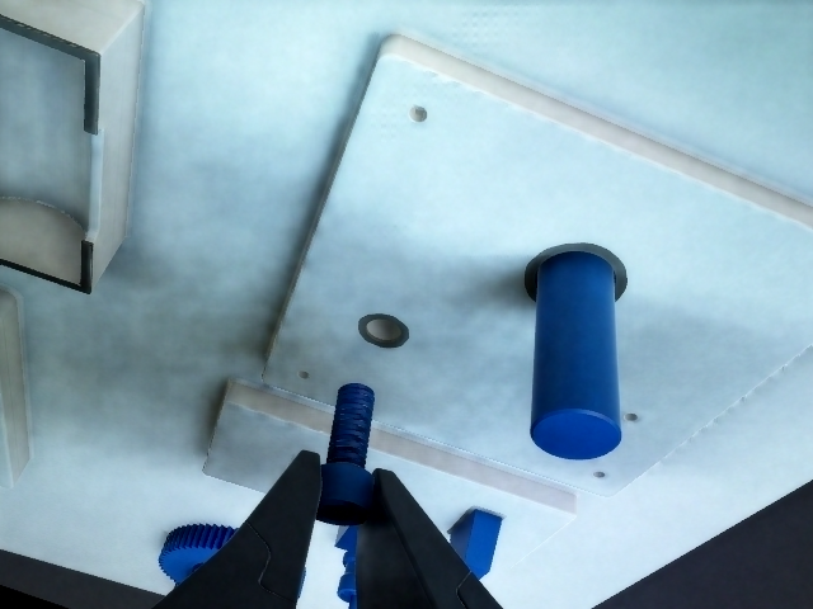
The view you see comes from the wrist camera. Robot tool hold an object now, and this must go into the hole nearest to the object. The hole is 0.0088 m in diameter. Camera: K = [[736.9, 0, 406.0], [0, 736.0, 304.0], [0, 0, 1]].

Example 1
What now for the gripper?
Swing the object's back end 4.2 deg left and 2.5 deg to the near side, pivoting on its leading end. Shift the object 0.0027 m right and 0.0040 m to the far side. Then guide it straight in.
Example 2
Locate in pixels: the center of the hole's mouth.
x=383, y=331
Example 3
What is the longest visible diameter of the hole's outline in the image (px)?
36 px
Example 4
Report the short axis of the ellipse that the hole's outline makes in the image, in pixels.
23 px
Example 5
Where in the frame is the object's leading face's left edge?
x=338, y=390
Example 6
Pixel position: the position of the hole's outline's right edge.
x=401, y=335
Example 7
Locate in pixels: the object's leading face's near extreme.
x=359, y=383
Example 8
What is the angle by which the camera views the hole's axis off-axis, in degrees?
50.3 deg
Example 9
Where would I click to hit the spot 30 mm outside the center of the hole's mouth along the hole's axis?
x=359, y=433
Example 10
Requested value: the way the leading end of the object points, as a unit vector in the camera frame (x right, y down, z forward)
[0.09, -0.77, 0.63]
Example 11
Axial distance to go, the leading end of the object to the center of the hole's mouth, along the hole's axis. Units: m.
0.0226 m
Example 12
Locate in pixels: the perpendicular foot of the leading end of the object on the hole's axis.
x=366, y=405
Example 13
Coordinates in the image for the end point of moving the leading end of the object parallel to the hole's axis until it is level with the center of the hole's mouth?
x=375, y=318
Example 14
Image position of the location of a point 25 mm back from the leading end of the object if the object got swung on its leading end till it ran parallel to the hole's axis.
x=331, y=494
